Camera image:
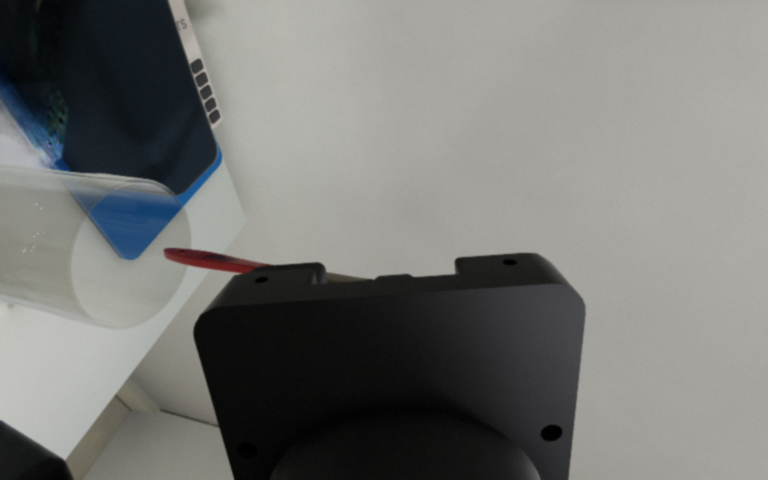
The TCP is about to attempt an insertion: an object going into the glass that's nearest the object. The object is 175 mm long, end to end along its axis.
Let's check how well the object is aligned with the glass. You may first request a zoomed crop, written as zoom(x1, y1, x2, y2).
zoom(0, 100, 290, 390)
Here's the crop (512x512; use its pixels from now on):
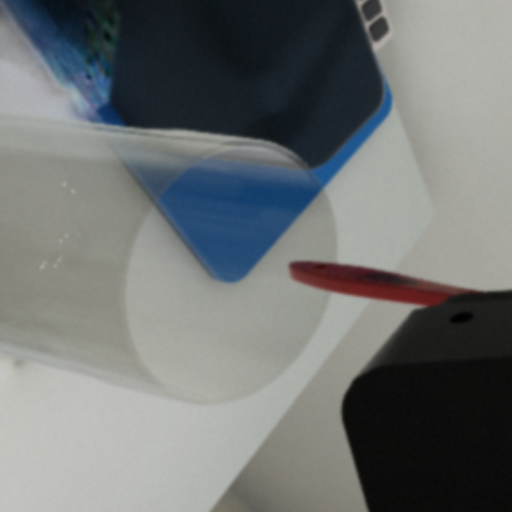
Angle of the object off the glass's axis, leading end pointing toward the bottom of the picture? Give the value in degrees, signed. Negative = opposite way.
0
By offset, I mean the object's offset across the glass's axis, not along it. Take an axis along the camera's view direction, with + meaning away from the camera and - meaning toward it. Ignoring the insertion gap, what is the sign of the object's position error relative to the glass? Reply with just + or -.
+
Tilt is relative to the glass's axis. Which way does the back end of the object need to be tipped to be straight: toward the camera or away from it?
The back end needs to be tipped away from the camera.
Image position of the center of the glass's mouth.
[247, 273]
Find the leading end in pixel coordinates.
[291, 269]
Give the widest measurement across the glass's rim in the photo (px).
260
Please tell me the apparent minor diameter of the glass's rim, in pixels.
197
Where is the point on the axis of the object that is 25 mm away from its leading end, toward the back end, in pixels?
[343, 278]
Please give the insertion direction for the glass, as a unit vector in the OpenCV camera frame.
[-0.96, -0.15, 0.22]
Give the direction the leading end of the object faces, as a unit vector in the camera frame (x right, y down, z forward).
[-0.88, -0.10, 0.46]
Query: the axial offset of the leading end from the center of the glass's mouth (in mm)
4.7
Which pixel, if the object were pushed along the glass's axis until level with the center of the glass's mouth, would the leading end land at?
[279, 267]
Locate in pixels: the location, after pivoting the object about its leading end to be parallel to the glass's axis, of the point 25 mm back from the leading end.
[357, 281]
